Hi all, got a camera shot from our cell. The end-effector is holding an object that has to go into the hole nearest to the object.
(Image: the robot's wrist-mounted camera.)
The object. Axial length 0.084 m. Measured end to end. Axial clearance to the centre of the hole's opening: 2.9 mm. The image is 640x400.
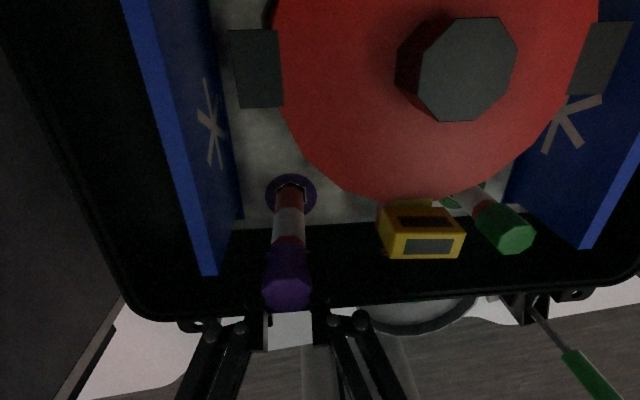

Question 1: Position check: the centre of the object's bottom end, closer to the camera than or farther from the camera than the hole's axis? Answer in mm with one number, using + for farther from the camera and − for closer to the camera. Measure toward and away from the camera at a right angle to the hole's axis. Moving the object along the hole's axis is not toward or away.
-5.8

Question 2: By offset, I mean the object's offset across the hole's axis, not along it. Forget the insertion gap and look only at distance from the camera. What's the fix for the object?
Move it away from the camera.

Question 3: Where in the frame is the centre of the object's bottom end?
[290, 191]

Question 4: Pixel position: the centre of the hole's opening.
[291, 197]

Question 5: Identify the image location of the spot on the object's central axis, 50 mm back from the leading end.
[288, 241]

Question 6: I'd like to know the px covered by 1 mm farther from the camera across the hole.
1.4

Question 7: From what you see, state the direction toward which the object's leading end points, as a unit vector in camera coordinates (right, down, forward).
[-0.07, -0.50, 0.86]

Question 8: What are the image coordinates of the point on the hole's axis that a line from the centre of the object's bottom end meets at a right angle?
[291, 199]

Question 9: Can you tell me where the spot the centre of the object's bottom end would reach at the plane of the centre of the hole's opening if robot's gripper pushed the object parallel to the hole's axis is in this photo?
[290, 189]

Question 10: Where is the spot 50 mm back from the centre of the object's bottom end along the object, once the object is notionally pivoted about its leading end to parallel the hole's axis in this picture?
[289, 240]
